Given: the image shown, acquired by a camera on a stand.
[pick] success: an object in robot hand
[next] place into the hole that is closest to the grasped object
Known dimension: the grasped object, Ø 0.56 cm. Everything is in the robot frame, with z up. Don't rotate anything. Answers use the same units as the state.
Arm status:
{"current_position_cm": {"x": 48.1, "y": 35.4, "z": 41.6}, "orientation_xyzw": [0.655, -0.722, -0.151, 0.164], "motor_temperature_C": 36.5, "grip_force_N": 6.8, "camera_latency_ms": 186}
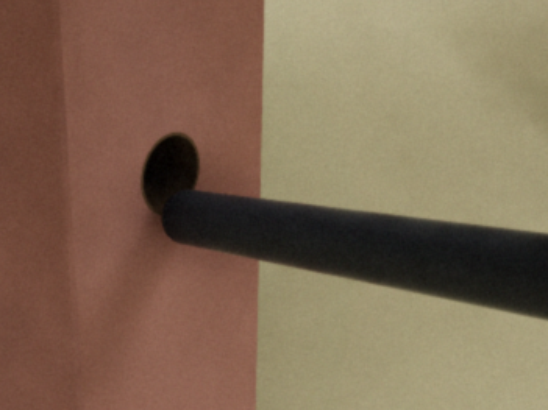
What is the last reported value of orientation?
[0.655, -0.722, -0.151, 0.164]

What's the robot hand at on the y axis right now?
35.4
